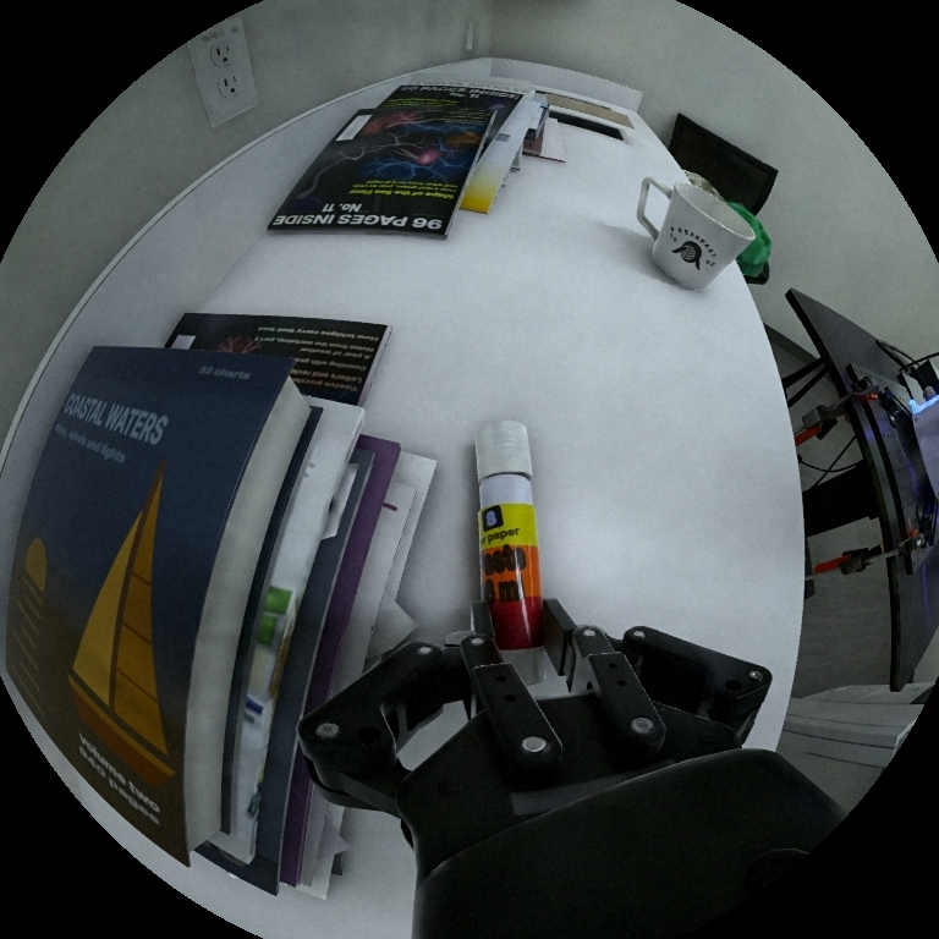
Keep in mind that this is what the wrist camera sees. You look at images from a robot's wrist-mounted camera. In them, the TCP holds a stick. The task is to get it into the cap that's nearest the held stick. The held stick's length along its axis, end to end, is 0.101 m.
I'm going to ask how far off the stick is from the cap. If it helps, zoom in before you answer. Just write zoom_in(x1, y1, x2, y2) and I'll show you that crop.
zoom_in(380, 420, 620, 660)
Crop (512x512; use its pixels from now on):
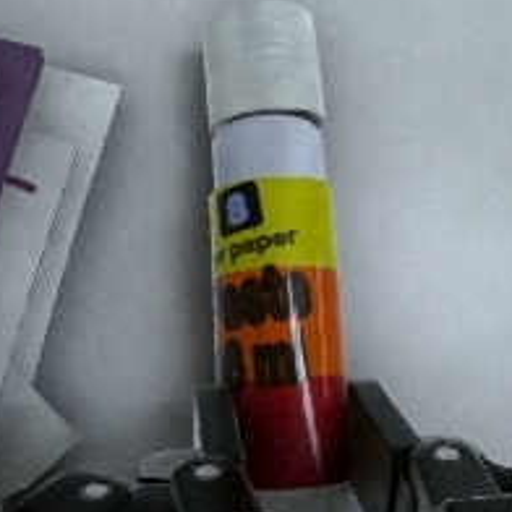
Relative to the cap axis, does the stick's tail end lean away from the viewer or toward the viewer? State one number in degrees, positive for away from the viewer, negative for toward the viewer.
-3
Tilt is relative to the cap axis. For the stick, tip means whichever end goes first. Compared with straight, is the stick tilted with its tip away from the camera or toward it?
It's tilted with its tip away from the camera.
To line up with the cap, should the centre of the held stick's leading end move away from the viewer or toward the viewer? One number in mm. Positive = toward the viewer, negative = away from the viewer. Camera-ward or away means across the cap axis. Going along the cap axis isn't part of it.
-2
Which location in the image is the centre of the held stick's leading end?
(266, 131)
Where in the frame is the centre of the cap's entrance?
(268, 128)
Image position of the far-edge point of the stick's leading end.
(268, 148)
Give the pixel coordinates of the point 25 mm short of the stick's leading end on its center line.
(273, 230)
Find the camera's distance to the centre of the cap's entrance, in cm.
18.8 cm
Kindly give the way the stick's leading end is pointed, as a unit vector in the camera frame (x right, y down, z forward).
[-0.03, -0.92, 0.39]
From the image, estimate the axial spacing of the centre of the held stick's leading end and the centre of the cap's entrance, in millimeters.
1
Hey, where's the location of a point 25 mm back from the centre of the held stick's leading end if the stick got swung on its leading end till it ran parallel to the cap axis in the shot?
(275, 231)
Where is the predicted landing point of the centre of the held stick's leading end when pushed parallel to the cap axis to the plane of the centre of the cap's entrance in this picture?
(265, 126)
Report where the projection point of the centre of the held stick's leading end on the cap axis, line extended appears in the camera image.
(268, 133)
